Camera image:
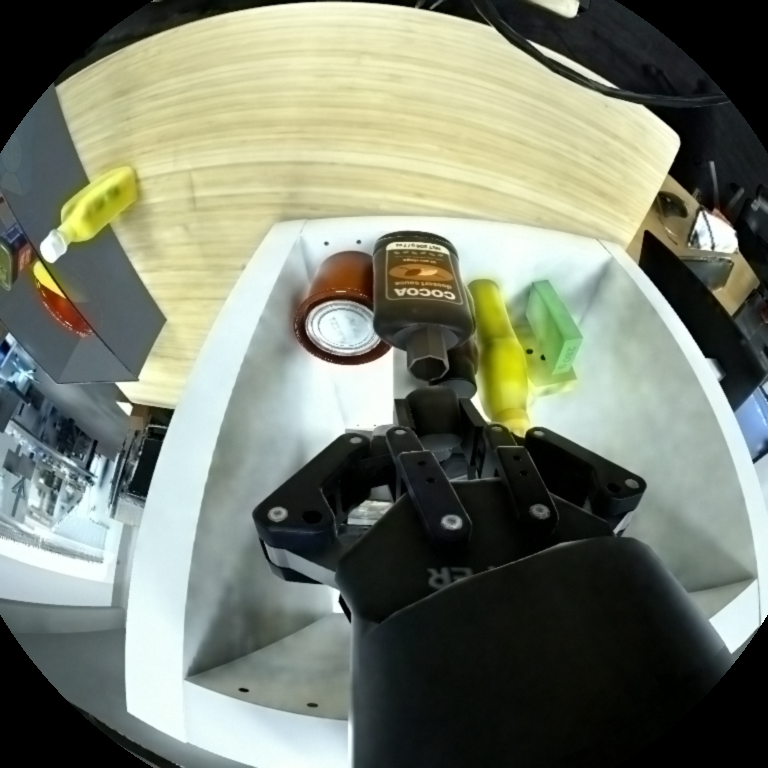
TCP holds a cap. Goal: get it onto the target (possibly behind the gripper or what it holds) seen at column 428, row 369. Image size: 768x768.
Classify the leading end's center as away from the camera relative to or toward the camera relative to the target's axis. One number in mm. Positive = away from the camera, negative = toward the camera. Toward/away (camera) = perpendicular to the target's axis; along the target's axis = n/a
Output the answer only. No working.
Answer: 0.0
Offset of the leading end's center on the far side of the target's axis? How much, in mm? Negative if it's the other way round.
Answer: 0.0
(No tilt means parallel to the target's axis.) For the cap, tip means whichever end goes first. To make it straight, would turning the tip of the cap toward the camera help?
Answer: No
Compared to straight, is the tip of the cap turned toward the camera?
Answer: Yes
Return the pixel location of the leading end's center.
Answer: x=431, y=399
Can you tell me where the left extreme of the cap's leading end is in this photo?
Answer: x=403, y=401
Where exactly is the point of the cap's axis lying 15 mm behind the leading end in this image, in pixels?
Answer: x=433, y=423
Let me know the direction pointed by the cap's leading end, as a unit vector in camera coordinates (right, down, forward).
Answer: [-0.02, -0.85, 0.52]
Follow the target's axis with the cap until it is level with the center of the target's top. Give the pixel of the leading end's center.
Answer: x=428, y=369
